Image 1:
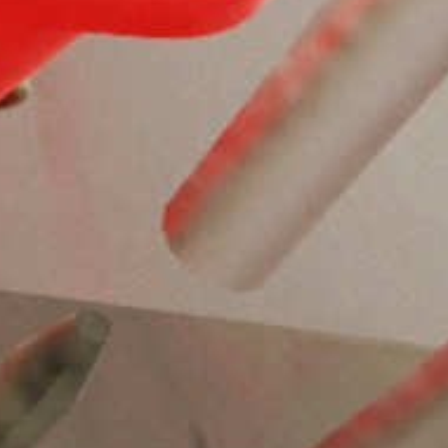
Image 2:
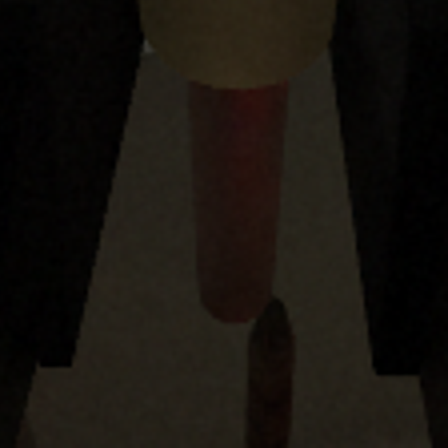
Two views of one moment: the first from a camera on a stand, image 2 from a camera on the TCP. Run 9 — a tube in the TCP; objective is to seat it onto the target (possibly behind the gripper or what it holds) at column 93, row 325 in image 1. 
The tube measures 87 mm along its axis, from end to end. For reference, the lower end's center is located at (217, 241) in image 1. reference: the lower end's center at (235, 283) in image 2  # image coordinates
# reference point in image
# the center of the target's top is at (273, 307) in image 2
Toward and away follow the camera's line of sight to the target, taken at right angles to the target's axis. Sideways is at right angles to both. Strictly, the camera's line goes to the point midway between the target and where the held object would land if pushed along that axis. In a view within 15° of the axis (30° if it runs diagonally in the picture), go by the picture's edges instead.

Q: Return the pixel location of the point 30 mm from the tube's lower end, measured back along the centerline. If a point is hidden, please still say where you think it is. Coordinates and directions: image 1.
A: (388, 35)
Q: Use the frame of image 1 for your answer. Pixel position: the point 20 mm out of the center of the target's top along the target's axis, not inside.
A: (190, 222)
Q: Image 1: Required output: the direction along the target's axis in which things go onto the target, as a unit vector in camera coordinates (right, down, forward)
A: [-0.39, 0.55, 0.73]
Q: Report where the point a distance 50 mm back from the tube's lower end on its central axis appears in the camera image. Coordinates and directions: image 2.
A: (238, 94)
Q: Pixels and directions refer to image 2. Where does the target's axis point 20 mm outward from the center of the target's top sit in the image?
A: (276, 241)
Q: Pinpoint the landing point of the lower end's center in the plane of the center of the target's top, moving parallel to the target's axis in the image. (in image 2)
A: (235, 329)
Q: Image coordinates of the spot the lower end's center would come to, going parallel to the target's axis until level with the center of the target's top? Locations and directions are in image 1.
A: (149, 311)
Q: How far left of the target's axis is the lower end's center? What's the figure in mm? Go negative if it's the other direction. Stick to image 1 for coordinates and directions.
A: -3
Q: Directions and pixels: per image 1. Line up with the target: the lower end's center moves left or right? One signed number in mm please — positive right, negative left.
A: -3
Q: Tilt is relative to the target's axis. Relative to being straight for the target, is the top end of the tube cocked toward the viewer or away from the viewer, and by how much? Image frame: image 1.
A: Away from the viewer, 4°
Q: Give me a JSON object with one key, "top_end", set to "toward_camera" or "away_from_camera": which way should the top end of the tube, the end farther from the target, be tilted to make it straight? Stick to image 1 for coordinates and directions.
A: {"top_end": "toward_camera"}
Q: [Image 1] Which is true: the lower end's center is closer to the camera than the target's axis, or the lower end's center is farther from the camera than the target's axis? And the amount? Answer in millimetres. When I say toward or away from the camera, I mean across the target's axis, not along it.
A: Farther, 7 mm
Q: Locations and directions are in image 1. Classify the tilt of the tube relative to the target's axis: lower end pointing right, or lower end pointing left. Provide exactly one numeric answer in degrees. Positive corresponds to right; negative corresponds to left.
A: 4
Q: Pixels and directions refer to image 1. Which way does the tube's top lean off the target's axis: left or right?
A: Left
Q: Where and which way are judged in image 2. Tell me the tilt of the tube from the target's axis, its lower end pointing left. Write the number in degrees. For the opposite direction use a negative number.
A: 1
